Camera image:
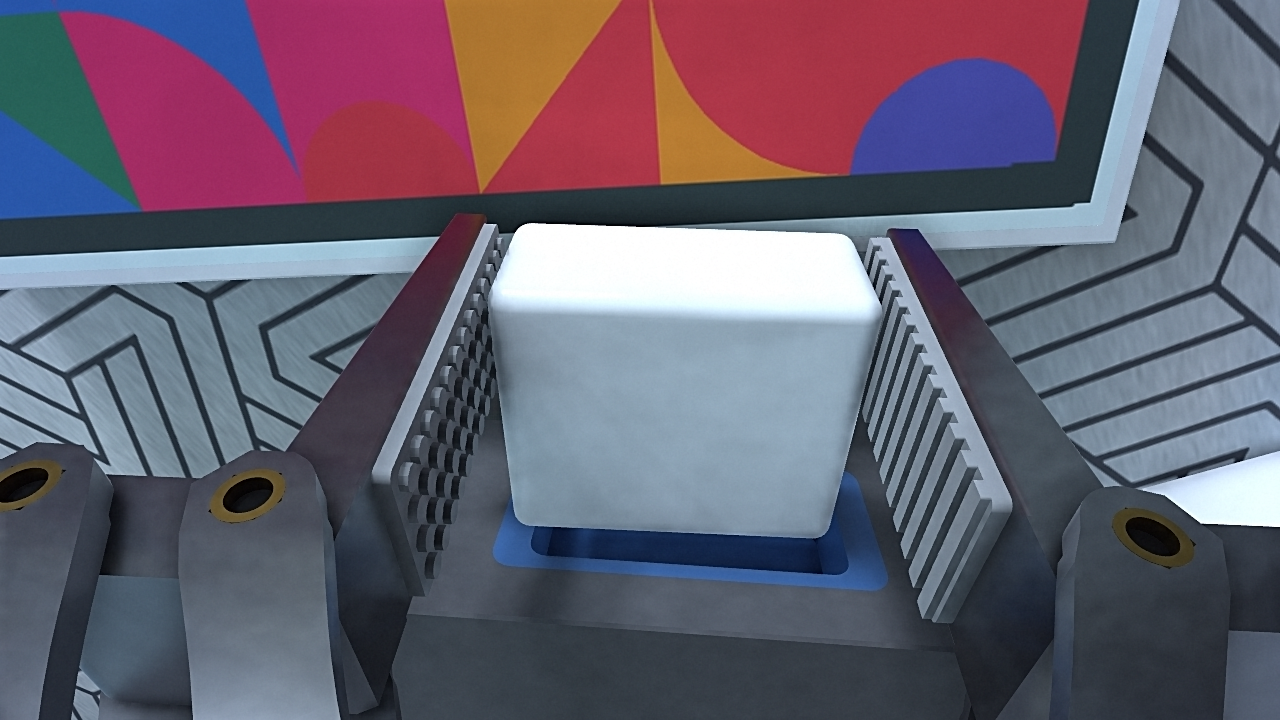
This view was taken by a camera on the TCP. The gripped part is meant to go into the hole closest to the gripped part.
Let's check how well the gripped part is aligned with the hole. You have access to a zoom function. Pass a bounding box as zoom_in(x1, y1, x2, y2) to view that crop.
zoom_in(350, 10, 1060, 720)
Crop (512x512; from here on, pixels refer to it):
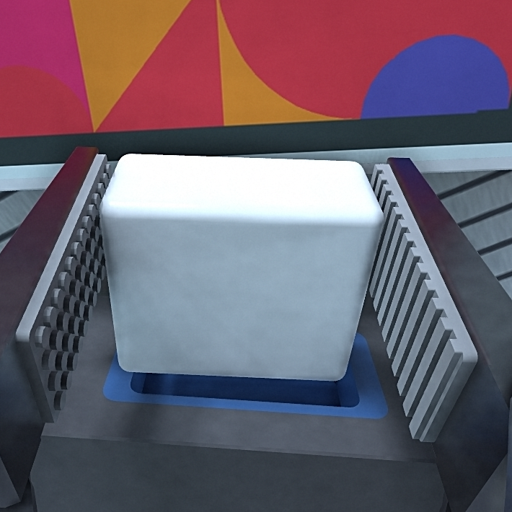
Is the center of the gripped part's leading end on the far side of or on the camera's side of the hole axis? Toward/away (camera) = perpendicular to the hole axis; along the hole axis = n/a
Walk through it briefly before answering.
Leading end at (231, 344), hole at (244, 362)
Gap along the axis ≈ 8.2 mm
Pushed straight in, it lands at (229, 367)
Its miss has a component of 5.8 px towards the camera
Scale that way ≈ 2.4 px/mm
Offset = 5.8 / 2.4 = 2.4 mm
Final answer: camera's side
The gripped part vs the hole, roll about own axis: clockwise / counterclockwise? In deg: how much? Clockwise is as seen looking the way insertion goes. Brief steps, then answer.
Across its leading end, its midline runs from (128, 339) to (335, 348)
Matched to the hole, that would run from (128, 338) to (336, 350)
So it's rolled about 1° counterclockwise
Final answer: counterclockwise, 1°
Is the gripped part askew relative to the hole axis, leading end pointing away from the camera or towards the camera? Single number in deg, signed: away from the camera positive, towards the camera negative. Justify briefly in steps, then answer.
Leading end at (231, 344)
50 mm back along its center line: (240, 180)
If it were straight, that would be at (242, 170)
The difference has a component of 8.9 px towards the camera
At about 1.62 px/mm, that's 8.9 / 1.62 = 5.5 mm
Its back end leans asin(5.5 / 50) = 6° that way, so its leading end points away from the camera
Final answer: 6
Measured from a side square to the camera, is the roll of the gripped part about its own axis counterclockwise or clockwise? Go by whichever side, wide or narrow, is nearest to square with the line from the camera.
counterclockwise
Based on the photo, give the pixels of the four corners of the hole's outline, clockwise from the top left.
(146, 324), (343, 337), (362, 408), (127, 392)
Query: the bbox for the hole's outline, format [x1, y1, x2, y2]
[127, 324, 362, 408]
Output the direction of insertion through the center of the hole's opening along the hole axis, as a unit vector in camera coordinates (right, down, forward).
[-0.03, 0.87, 0.49]
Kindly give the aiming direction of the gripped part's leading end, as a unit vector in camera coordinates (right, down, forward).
[-0.02, 0.81, 0.58]
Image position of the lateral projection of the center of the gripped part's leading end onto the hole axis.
(245, 339)
